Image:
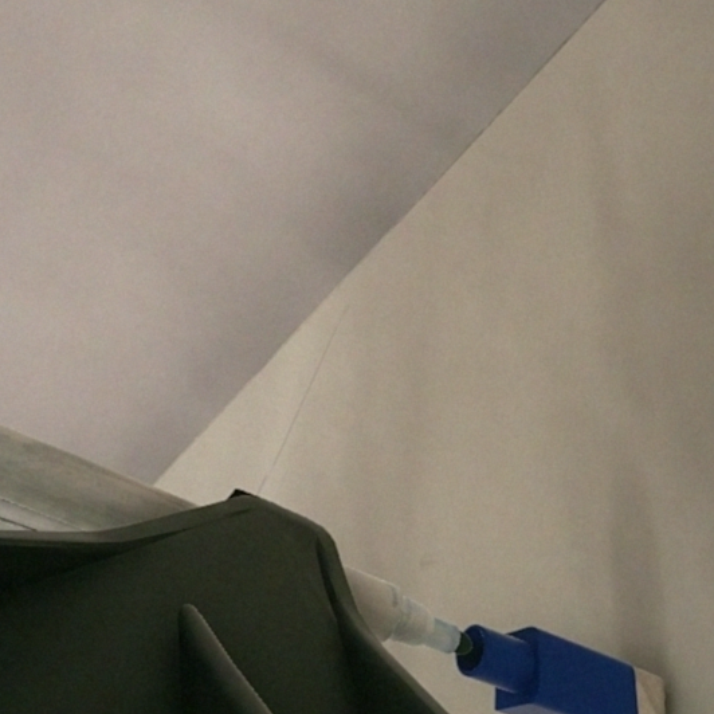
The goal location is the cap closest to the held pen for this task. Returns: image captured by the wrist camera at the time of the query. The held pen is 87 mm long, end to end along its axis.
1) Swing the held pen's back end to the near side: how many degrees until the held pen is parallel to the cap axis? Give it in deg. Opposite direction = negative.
4
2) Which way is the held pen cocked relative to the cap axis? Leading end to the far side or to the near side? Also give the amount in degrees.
Near side, 4°
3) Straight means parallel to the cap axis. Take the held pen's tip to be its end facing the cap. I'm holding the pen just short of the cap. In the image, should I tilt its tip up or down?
Up
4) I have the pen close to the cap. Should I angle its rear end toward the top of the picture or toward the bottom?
Bottom
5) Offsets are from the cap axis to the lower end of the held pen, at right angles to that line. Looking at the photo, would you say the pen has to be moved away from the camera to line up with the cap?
Yes
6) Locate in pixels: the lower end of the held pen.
[470, 646]
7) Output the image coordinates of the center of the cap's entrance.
[470, 649]
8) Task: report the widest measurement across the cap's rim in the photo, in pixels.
44 px
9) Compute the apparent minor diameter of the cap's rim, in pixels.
25 px
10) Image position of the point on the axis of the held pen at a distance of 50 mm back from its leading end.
[190, 536]
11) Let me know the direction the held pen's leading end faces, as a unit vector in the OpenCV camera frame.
[0.88, 0.41, 0.22]
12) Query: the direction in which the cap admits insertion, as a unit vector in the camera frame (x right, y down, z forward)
[0.87, 0.40, 0.29]
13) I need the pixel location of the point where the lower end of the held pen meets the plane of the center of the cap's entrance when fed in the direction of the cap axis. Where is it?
[499, 657]
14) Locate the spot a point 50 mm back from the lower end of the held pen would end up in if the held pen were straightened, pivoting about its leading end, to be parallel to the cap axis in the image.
[192, 547]
